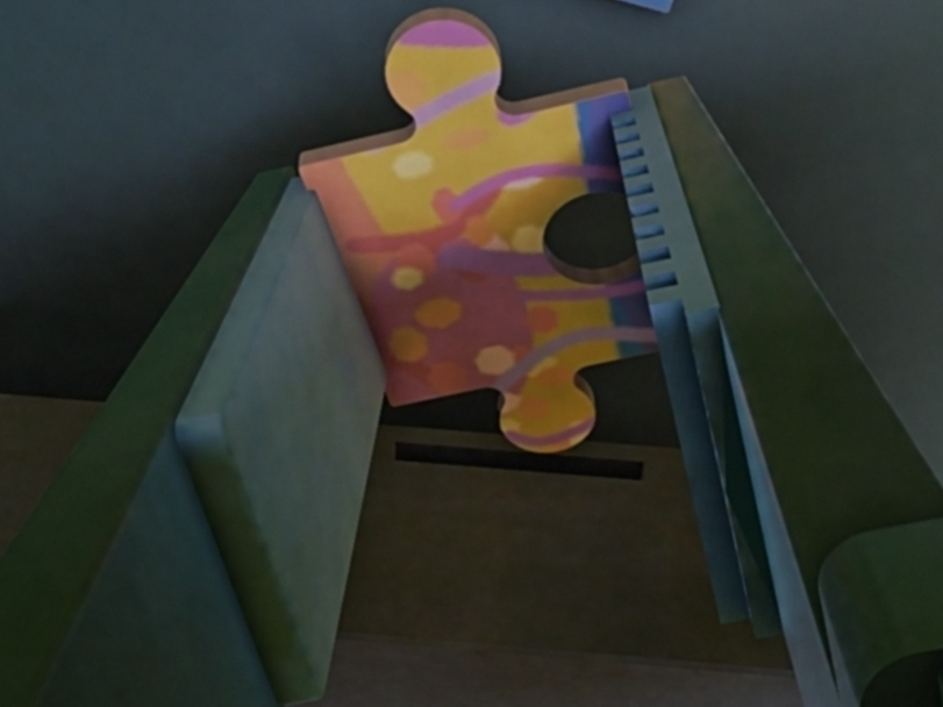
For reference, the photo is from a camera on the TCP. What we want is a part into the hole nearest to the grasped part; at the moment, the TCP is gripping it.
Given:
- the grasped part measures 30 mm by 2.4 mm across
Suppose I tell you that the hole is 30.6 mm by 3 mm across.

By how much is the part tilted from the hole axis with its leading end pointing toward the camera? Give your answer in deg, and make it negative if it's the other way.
0
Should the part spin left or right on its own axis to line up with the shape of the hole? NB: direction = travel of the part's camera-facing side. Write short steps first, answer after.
Across its leading end, its midline runs from (524, 450) to (589, 436)
Matched to the hole, that would run from (524, 447) to (590, 439)
So it's rolled about 6° right
Final answer: Left
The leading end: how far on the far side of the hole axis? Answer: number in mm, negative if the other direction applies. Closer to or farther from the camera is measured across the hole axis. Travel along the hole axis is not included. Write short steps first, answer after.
Leading end at (556, 443), hole at (518, 460)
Gap along the axis ≈ 18.2 mm
Pushed straight in, it lands at (544, 554)
Its miss has a component of 90.0 px toward the camera
Scale that way ≈ 6.62 px/mm
Offset = 90.0 / 6.62 = 13.6 mm
Final answer: -13.6
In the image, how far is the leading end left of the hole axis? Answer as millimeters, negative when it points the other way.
-4.1
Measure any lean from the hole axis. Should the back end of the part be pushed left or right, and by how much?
Right, 17°
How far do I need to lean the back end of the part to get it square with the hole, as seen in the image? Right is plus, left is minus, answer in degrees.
17°
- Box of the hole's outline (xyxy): [392, 441, 644, 480]
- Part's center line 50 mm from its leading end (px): (432, 29)
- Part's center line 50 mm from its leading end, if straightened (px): (604, 24)
